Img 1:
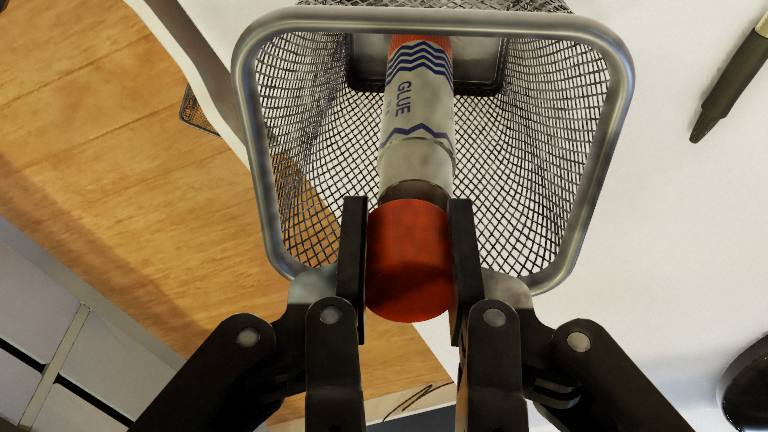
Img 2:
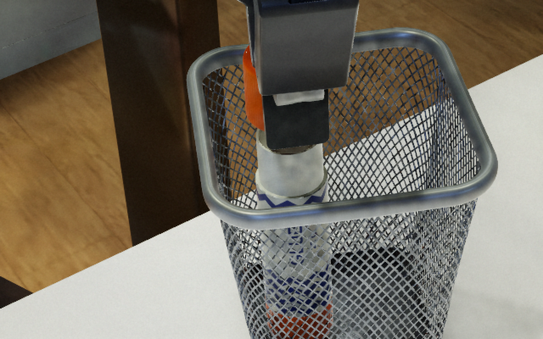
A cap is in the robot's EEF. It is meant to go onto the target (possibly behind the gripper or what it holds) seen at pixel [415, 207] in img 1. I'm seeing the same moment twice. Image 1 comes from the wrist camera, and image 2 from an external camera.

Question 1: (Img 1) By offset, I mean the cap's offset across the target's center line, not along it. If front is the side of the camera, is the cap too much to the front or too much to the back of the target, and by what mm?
Too much to the back, 1 mm.
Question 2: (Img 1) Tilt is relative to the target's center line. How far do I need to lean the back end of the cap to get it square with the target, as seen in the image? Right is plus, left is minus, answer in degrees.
-3°
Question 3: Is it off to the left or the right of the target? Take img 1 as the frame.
left
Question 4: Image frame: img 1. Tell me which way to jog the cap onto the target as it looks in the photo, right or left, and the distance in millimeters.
Right, 2 millimeters
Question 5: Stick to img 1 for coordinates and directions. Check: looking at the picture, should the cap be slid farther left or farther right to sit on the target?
Farther right
